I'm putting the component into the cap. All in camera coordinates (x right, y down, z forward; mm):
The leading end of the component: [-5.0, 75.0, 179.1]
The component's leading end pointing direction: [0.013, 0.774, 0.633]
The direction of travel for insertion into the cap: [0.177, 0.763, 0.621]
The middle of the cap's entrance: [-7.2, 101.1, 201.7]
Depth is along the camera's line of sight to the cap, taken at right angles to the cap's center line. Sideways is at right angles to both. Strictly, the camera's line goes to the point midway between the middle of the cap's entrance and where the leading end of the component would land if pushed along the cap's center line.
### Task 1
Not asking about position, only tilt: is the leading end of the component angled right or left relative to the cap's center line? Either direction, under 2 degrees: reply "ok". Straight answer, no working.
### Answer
left

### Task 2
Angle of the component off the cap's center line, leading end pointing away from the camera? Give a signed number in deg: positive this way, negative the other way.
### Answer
4

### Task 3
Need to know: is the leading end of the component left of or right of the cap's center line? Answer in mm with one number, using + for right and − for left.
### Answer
7

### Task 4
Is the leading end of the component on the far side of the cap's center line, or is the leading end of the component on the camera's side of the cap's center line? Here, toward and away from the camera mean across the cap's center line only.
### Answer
camera's side
